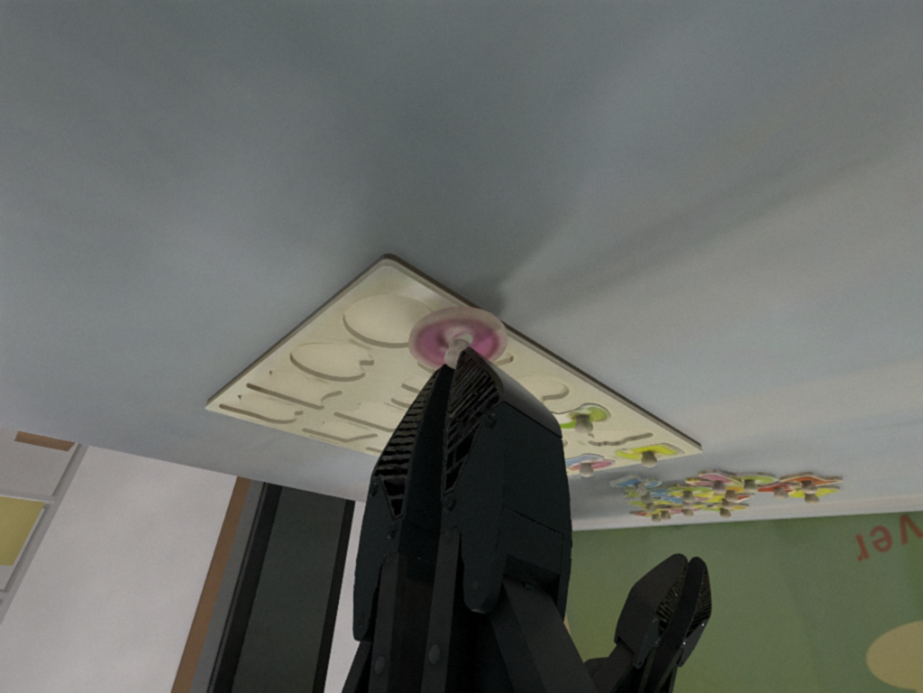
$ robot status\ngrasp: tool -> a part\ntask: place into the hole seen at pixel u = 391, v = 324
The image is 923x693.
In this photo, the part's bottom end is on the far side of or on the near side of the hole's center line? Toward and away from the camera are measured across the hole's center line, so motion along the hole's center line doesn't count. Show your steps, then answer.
Leading end at (456, 339), hole at (391, 324)
Gap along the axis ≈ 7.8 mm
Pushed straight in, it lands at (457, 324)
Its miss has a component of 7.6 px to the near side
Scale that way ≈ 1.23 px/mm
Offset = 7.6 / 1.23 = 6.2 mm
Answer: near side
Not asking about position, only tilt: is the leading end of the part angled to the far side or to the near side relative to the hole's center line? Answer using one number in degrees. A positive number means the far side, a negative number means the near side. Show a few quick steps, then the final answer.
Leading end at (456, 339)
10 mm back along its center line: (454, 358)
If it were straight, that would be at (455, 359)
The difference has a component of 1.3 px to the near side
At about 1.16 px/mm, that's 1.3 / 1.16 = 1.1 mm
Its back end leans asin(1.1 / 10) = 6° that way, so its leading end points to the far side
Answer: 6
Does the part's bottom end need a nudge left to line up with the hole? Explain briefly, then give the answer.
Leading end at (456, 339), hole at (391, 324)
Gap along the axis ≈ 7.8 mm
Pushed straight in, it lands at (457, 324)
Its miss has a component of 66.0 px right
Scale that way ≈ 2.27 px/mm
Offset = 66.0 / 2.27 = 29.1 mm
Answer: yes
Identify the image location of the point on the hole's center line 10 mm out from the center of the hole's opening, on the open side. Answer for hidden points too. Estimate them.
(387, 343)
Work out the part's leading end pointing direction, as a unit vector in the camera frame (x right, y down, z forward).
[0.06, -0.80, 0.60]
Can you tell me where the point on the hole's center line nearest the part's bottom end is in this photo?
(388, 338)
